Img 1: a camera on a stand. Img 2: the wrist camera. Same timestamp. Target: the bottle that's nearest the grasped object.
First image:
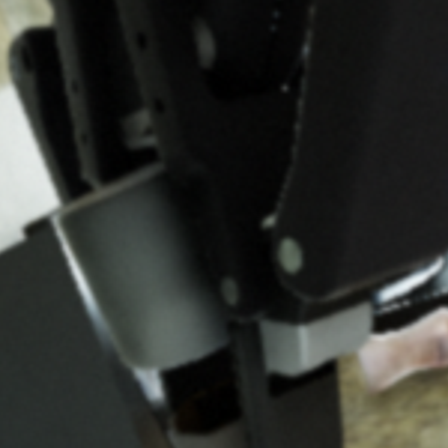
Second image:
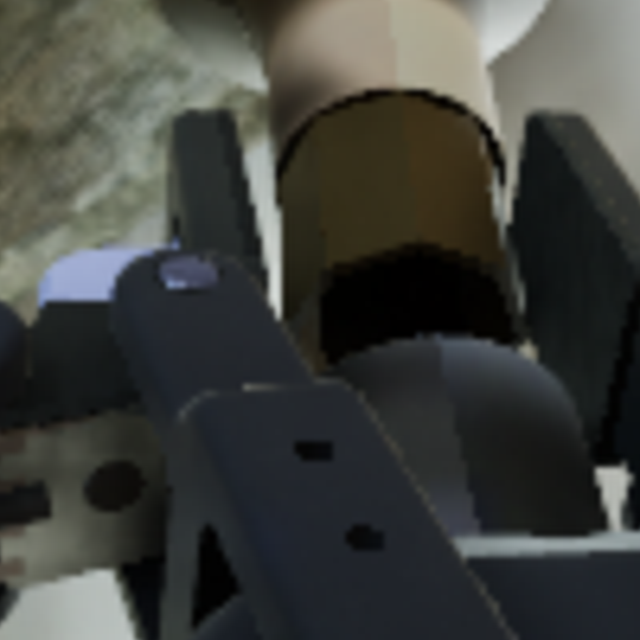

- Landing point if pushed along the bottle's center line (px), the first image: (219,402)
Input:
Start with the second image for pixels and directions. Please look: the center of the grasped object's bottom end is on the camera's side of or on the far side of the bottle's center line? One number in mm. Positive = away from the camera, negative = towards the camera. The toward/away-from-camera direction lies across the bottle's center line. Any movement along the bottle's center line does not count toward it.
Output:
-1.6
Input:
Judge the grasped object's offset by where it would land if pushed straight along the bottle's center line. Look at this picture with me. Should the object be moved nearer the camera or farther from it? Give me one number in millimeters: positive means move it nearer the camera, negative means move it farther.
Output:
-1.6 mm
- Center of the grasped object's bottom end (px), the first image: (189,337)
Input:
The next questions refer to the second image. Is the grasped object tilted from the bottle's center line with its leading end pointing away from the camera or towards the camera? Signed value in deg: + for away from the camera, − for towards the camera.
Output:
0.7
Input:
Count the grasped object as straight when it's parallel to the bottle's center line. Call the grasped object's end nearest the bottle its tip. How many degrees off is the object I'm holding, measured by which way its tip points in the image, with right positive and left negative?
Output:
-3.7°
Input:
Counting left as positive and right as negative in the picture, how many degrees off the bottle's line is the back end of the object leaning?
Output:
-3.7°
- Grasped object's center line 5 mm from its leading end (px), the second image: (423,488)
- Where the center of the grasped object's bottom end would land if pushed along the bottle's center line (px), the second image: (402,326)
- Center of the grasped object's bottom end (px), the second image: (416,449)
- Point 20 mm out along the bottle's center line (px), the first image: (180,328)
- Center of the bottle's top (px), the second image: (408,336)
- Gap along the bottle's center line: 17.0 mm
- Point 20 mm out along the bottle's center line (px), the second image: (424,483)
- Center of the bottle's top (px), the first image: (216,406)
